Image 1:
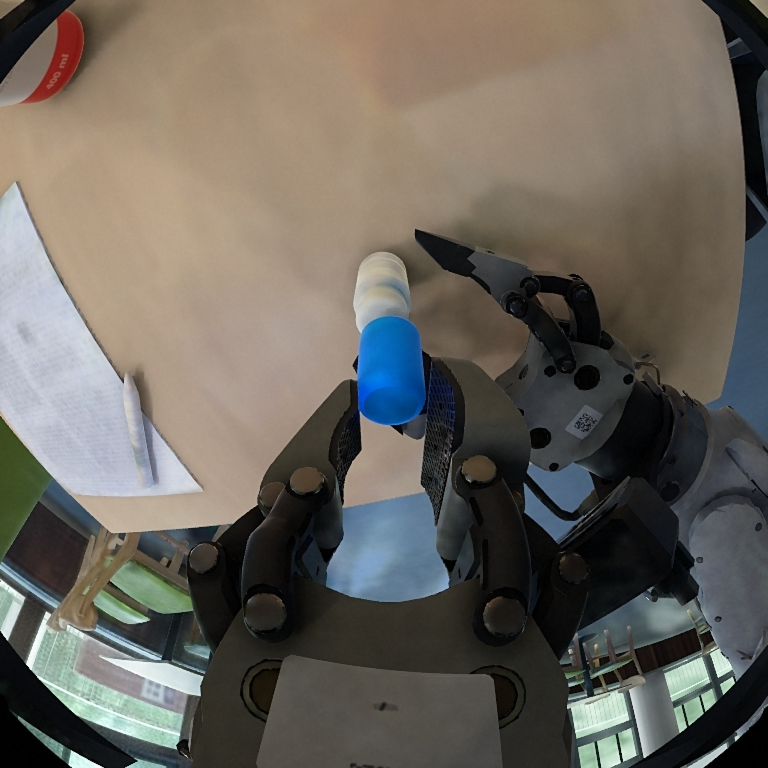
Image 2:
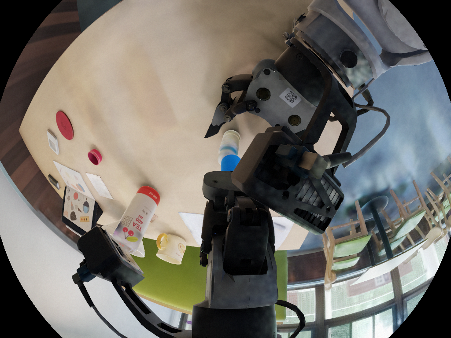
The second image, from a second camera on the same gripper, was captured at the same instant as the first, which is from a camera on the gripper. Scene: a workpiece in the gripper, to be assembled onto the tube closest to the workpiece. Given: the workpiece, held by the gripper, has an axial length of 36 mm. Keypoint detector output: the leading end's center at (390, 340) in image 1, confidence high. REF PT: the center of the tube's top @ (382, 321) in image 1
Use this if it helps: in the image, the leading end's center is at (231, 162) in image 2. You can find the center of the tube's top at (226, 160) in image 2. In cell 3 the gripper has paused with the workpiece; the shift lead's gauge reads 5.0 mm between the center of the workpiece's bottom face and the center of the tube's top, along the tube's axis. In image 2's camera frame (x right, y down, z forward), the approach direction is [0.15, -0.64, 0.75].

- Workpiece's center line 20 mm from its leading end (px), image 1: (390, 373)
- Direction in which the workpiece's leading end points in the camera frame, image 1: [0.01, -0.69, 0.72]
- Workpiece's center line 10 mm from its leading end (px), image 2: (231, 168)
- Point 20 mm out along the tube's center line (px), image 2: (223, 171)
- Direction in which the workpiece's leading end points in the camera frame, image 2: [0.00, -0.67, 0.74]
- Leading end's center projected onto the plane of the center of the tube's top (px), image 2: (231, 160)
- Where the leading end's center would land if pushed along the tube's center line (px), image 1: (389, 334)

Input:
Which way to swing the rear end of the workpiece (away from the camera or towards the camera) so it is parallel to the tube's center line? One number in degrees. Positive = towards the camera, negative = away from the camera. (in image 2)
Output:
1

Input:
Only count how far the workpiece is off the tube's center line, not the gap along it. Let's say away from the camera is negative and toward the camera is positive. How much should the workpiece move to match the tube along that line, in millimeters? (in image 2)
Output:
-3.1 mm

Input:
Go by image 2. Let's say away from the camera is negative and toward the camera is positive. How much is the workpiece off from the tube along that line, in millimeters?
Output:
+3.1 mm

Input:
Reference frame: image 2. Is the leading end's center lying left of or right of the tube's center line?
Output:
Right

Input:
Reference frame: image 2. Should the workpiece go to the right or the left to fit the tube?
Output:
It should go to the left.

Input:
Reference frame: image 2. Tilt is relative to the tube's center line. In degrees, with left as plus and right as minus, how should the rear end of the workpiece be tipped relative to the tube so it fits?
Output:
+8°

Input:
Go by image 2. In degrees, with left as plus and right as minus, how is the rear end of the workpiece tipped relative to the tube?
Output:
-8°

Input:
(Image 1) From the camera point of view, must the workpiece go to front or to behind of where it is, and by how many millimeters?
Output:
To front, 6.5 mm

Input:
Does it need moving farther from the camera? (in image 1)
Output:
No.
